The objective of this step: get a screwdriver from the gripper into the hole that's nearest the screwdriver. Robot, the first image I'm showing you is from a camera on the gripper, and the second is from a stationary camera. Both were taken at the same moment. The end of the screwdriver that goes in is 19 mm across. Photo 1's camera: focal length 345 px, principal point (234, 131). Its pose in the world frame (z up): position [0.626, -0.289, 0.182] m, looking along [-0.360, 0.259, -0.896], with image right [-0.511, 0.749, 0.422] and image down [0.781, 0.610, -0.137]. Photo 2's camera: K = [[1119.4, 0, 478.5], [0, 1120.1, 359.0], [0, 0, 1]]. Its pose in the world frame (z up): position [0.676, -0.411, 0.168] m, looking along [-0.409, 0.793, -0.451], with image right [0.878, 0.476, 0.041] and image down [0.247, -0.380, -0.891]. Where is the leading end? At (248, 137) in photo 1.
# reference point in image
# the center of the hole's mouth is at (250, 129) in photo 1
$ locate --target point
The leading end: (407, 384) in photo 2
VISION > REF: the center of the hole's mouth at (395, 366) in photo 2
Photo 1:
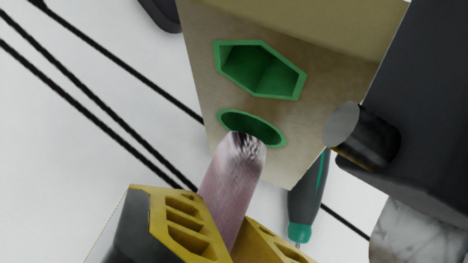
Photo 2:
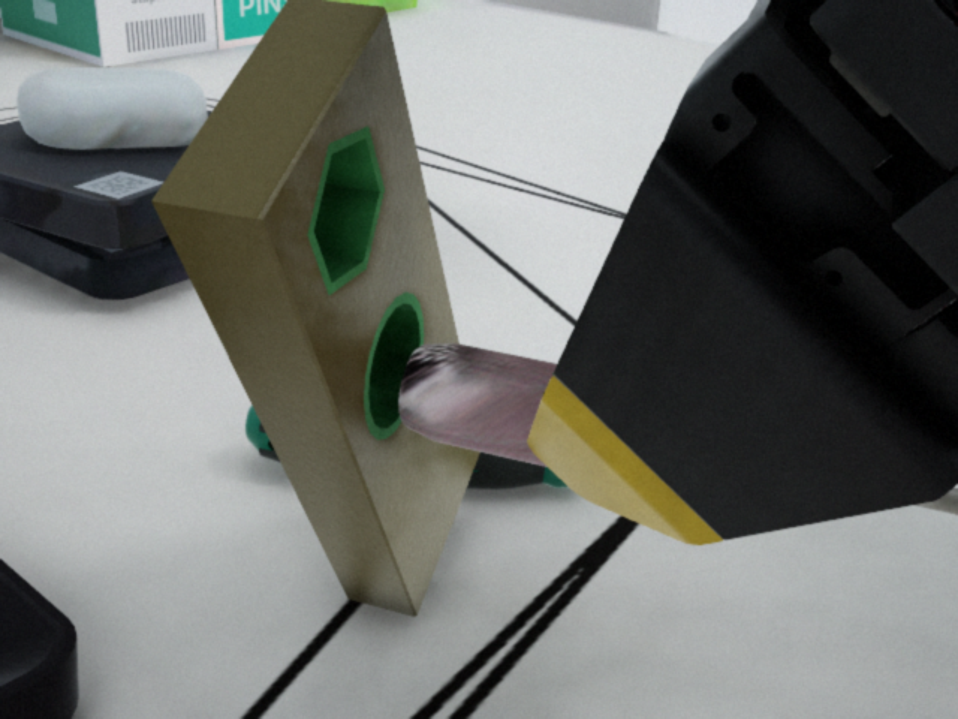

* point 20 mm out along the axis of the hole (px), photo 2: (495, 386)
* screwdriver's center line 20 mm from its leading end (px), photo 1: (228, 185)

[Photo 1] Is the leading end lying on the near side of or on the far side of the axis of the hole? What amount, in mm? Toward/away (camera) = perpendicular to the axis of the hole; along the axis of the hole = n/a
5.1 mm to the far side

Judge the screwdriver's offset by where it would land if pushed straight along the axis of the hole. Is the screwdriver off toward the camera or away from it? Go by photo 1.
away
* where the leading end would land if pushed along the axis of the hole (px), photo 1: (249, 134)

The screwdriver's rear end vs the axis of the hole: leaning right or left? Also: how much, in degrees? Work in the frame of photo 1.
1° right
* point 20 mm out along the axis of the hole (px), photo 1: (229, 178)
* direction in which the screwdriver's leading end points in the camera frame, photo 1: [0.38, -0.88, 0.29]
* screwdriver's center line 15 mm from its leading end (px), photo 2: (481, 399)
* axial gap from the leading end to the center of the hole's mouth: 1.5 mm
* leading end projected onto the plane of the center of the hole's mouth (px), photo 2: (400, 382)

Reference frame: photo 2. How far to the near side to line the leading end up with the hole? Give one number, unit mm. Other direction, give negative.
4.3

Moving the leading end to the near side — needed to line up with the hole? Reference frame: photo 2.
yes
